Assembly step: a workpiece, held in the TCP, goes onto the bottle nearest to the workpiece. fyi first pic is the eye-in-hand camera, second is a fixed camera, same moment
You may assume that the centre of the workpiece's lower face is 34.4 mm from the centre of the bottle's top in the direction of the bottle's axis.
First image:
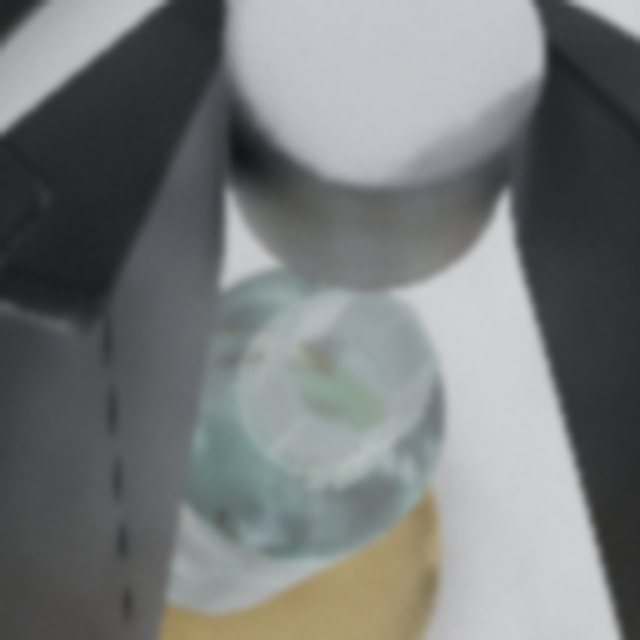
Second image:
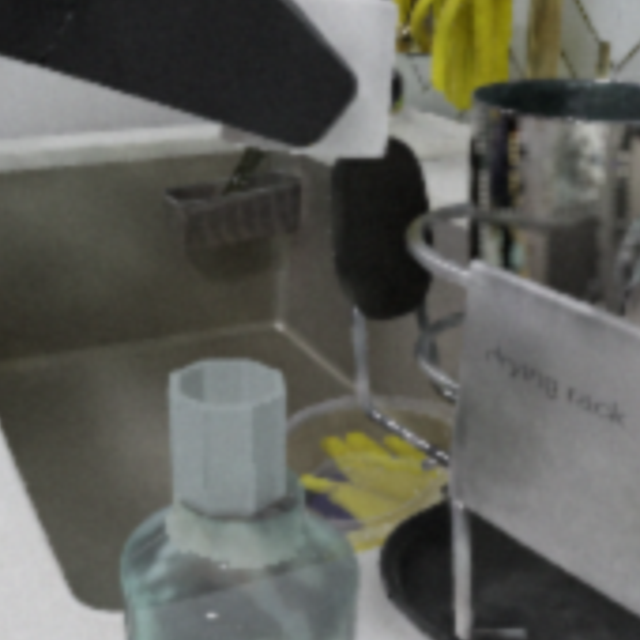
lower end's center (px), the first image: (366, 160)
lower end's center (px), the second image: (301, 147)
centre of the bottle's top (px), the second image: (226, 383)
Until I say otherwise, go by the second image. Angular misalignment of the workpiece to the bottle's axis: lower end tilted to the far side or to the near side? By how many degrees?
8° to the near side
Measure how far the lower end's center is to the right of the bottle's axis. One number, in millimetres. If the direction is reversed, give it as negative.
10.4
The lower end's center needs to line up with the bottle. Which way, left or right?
left
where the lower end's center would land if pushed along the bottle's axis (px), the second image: (297, 375)
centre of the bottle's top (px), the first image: (357, 362)
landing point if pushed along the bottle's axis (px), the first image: (296, 281)
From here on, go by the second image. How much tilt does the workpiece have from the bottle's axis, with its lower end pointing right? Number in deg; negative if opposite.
-4
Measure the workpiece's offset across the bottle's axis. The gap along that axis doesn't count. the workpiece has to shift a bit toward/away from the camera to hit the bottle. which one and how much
toward, 3.0 mm
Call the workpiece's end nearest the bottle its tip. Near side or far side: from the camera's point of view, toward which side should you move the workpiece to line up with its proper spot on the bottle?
Near side
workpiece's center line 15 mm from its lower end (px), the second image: (313, 39)
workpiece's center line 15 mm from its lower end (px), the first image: (379, 77)
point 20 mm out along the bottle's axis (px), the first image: (404, 311)
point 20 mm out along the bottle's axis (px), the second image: (225, 252)
